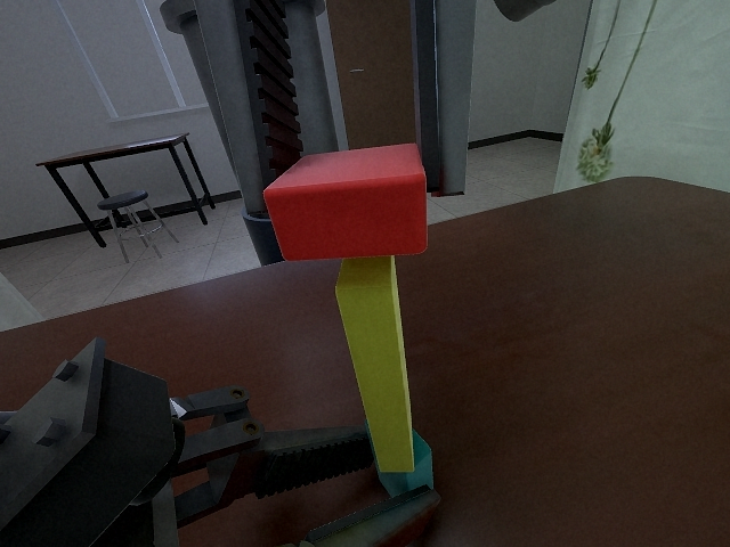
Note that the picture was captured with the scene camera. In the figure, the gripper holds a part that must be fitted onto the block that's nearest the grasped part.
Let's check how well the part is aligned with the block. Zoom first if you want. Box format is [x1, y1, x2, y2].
[250, 80, 480, 310]
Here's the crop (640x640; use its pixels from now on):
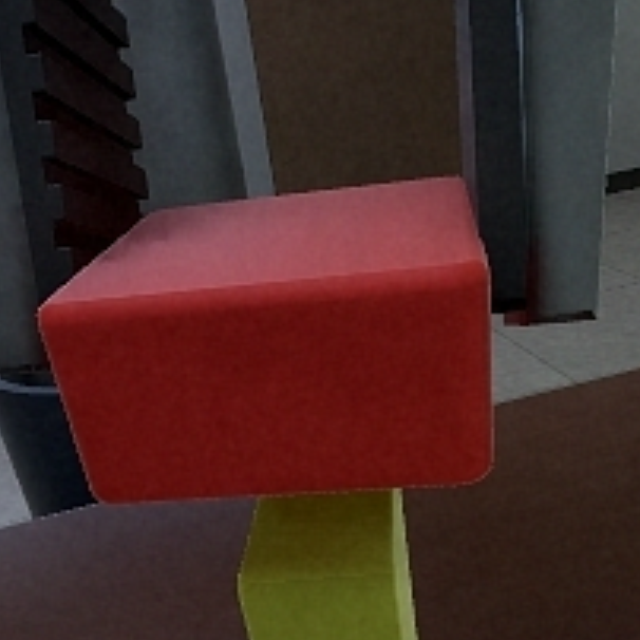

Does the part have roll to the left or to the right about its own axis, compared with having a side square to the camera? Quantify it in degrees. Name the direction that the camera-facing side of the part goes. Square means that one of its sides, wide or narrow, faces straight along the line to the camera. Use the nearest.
Left, 10.1 degrees

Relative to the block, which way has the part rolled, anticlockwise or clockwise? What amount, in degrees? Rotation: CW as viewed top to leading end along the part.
Clockwise, 1.9 degrees

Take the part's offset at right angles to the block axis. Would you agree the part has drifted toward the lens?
Yes

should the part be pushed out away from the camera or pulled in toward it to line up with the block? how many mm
pushed out away from the camera, 3.3 mm

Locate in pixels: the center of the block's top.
(324, 488)

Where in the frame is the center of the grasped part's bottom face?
(307, 413)

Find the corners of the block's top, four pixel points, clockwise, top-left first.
(272, 430), (394, 418), (395, 567), (231, 579)

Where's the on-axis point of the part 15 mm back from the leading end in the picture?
(280, 233)

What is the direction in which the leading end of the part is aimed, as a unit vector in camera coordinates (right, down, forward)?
[0.13, 0.83, 0.54]

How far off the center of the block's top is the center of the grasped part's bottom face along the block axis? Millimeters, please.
9.3 mm

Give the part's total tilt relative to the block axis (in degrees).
0.6 degrees
